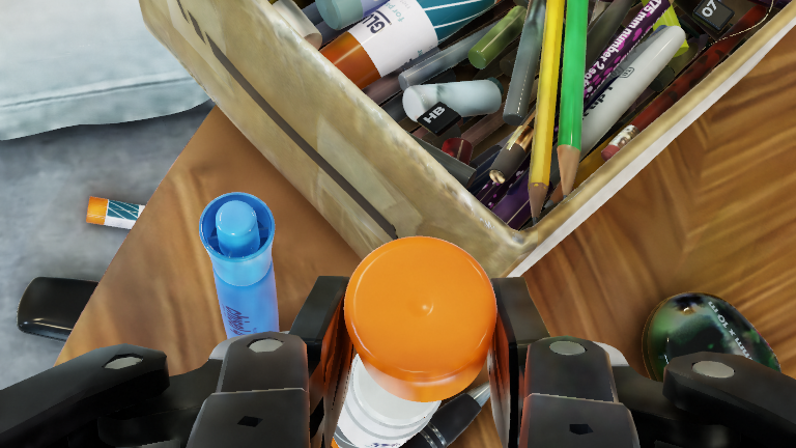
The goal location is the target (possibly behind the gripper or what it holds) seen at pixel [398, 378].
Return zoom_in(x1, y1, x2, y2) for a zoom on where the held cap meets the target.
zoom_in(330, 208, 570, 448)
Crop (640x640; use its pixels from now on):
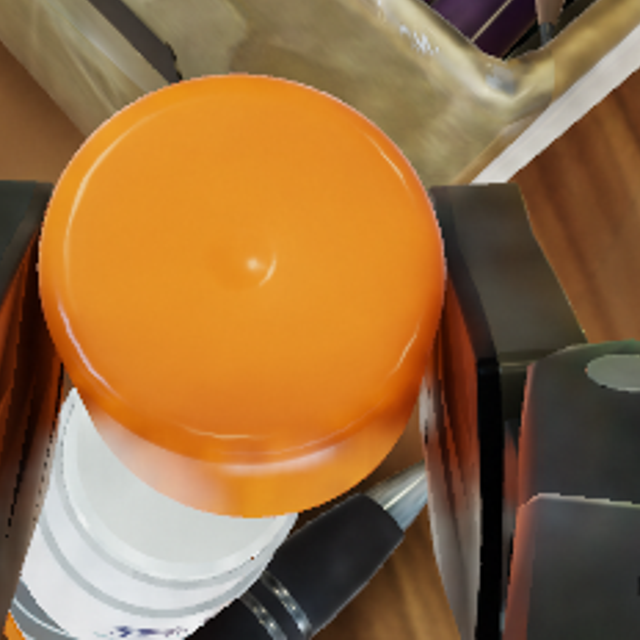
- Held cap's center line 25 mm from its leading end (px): (249, 258)
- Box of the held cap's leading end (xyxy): [72, 177, 423, 518]
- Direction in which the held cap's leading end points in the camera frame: [0.03, 0.37, 0.93]
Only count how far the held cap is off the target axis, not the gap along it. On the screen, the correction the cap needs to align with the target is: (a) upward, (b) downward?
(b) downward
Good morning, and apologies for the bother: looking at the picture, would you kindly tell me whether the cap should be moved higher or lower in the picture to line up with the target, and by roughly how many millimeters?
Lower, by 2.3 mm
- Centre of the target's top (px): (183, 453)
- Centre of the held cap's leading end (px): (247, 342)
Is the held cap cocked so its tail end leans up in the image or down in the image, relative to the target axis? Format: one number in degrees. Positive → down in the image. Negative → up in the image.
1
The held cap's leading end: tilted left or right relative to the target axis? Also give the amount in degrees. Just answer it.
Right, 10°
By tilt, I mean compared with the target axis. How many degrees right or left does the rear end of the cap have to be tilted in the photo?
10° right.
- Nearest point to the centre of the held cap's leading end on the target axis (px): (247, 370)
